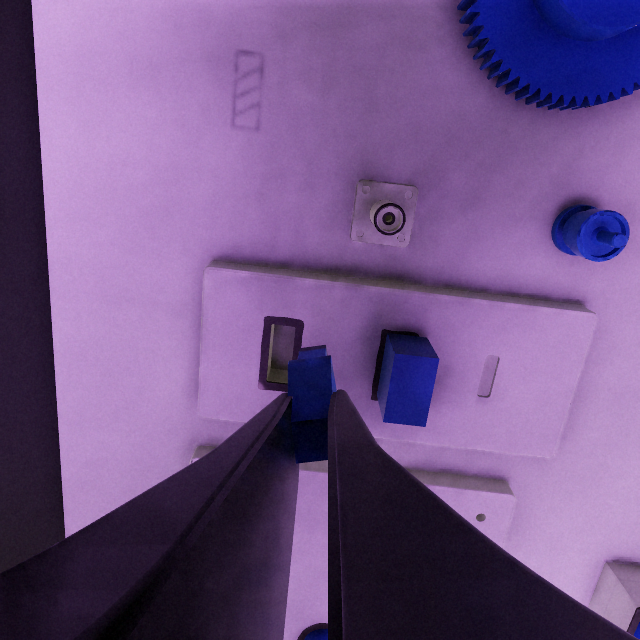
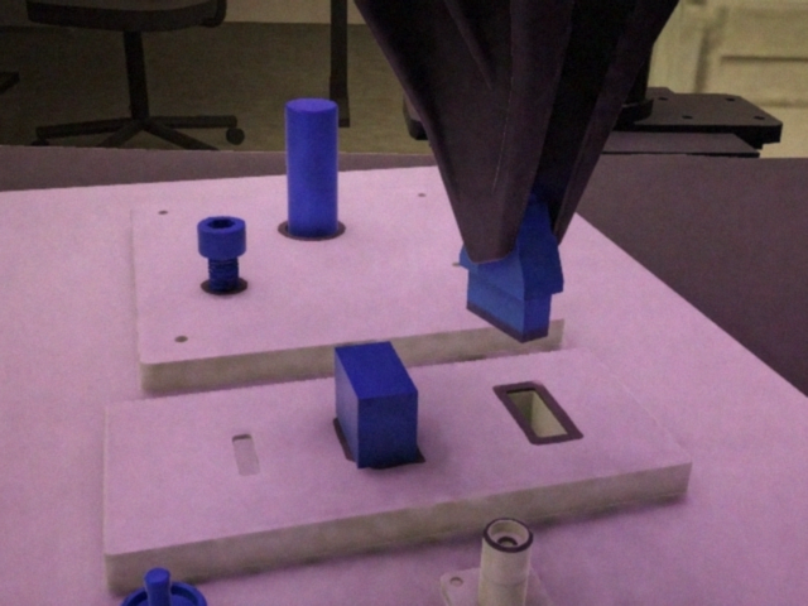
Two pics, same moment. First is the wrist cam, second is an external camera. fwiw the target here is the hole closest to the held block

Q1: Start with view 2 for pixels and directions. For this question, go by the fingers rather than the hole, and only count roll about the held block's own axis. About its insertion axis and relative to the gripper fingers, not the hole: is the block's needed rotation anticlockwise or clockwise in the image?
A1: clockwise
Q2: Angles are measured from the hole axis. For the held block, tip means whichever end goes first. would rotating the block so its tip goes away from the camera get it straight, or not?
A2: yes
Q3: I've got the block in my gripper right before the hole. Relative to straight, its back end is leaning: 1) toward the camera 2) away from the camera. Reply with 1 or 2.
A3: 2
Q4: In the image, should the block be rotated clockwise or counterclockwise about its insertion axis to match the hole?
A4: clockwise
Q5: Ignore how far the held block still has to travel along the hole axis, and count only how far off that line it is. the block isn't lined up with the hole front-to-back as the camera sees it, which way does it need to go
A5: back, away from the camera
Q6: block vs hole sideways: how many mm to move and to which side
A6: 8.2 mm, right
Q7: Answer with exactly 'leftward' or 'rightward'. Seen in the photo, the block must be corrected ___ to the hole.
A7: rightward
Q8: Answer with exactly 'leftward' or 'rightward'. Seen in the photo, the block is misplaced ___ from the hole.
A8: leftward
